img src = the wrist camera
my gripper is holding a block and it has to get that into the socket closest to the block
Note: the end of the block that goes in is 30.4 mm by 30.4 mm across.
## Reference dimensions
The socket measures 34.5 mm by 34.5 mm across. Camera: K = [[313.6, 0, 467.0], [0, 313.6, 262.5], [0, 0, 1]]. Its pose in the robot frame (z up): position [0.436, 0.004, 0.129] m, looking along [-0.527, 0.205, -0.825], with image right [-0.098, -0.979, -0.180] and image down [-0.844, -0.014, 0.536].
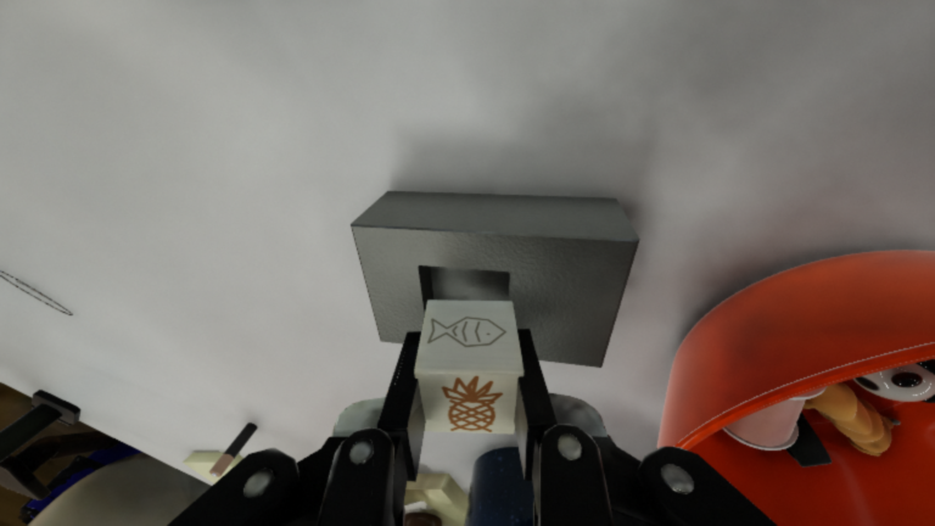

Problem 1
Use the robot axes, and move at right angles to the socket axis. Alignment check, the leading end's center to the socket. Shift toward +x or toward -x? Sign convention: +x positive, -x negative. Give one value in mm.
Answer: 4.7

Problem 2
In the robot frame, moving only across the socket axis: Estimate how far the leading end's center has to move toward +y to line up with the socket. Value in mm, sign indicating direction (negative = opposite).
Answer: 3.2

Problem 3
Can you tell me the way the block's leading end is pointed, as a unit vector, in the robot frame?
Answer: [0.01, 0.17, -0.99]

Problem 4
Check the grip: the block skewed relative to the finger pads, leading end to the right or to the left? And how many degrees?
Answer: 0.0 degrees

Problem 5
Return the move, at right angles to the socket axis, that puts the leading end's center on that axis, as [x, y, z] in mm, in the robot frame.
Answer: [4.7, 3.2, 0.0]

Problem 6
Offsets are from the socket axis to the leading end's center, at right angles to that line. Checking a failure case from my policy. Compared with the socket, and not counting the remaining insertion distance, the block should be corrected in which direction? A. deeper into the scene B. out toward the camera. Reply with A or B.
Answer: B

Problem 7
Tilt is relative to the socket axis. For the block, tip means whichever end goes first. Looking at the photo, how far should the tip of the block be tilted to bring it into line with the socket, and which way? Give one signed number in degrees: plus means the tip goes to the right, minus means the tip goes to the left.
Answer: 9.4°

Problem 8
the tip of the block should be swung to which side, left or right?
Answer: right
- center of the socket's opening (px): [464, 304]
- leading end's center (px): [469, 330]
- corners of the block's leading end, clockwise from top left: [426, 298], [513, 299], [506, 358], [431, 357]
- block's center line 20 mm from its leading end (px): [469, 375]
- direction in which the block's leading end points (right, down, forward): [0.01, -0.54, 0.84]
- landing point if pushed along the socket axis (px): [473, 314]
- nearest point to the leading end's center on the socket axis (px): [459, 321]
